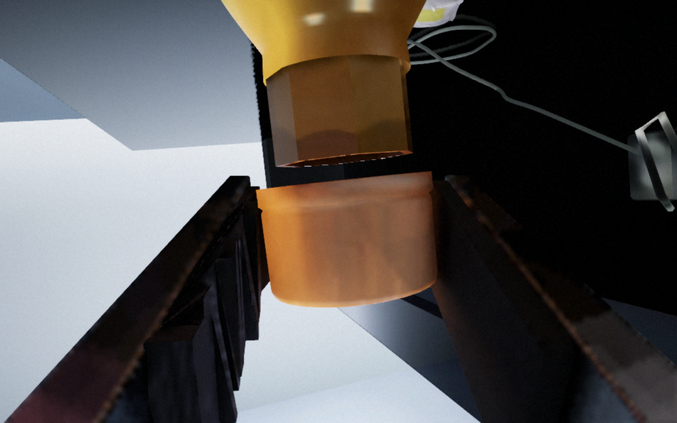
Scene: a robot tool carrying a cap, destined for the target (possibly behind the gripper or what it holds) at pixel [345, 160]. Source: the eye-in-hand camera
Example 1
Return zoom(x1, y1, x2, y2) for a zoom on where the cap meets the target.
zoom(190, 100, 450, 360)
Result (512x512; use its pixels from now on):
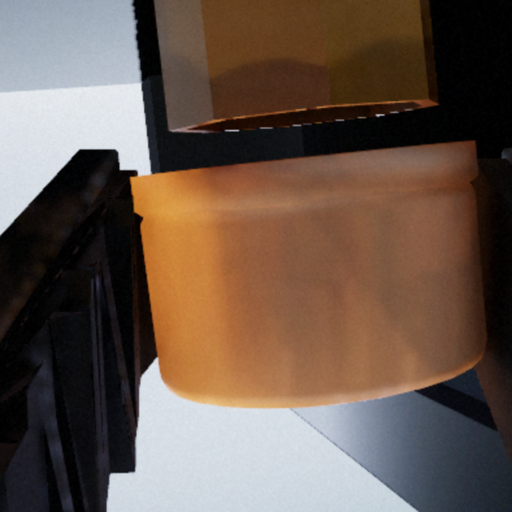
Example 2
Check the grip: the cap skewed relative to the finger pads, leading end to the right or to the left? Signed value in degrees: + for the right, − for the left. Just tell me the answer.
-6
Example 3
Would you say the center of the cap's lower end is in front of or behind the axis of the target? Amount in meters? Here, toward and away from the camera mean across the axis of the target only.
Unclear from this view: probably between 0.005 m in front and 0.005 m behind. A closer look or another angle would help.
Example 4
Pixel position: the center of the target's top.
x=305, y=119
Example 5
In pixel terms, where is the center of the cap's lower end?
x=301, y=159
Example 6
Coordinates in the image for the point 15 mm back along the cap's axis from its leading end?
x=319, y=322
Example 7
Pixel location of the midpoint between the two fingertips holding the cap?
x=310, y=247
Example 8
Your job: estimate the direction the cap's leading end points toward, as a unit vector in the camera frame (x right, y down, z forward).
[-0.11, -0.99, -0.06]
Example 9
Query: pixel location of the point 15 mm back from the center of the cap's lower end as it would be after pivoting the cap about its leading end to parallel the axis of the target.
x=318, y=322
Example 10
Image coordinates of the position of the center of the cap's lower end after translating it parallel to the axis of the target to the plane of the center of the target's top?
x=297, y=118
